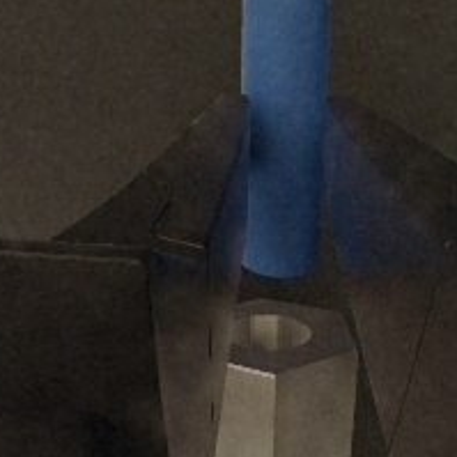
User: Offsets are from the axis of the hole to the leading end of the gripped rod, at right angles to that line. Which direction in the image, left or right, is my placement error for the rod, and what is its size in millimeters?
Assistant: Right, 1.9 mm

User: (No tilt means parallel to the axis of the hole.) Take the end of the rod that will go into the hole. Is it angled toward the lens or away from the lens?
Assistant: Away from the lens

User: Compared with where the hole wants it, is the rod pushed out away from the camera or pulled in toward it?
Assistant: Pulled in
